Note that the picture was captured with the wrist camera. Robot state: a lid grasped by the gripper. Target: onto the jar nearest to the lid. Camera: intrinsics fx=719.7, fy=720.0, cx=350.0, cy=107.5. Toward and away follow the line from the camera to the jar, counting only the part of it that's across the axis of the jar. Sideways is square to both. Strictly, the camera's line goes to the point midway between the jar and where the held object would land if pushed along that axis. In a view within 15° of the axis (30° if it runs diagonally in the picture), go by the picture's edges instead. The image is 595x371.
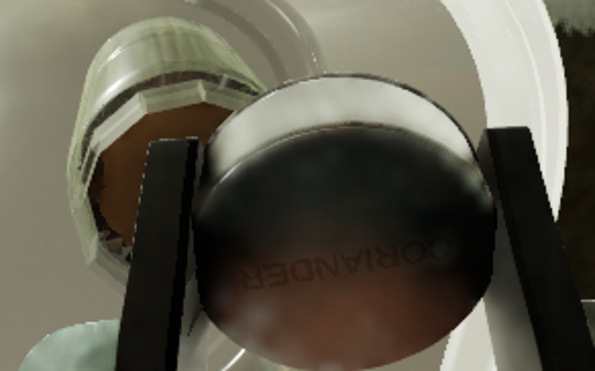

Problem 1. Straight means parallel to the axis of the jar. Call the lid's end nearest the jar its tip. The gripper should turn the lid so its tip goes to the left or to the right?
So the tip goes to the left.
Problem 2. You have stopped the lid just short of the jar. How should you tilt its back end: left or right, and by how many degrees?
Right, 17°
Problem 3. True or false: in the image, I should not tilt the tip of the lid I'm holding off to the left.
False
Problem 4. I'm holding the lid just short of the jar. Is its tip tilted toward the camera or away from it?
Toward the camera.
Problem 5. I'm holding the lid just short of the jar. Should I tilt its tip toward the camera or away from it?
Away from the camera.
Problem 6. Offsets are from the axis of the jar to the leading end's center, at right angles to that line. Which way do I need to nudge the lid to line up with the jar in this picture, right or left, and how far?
Left, 20 mm
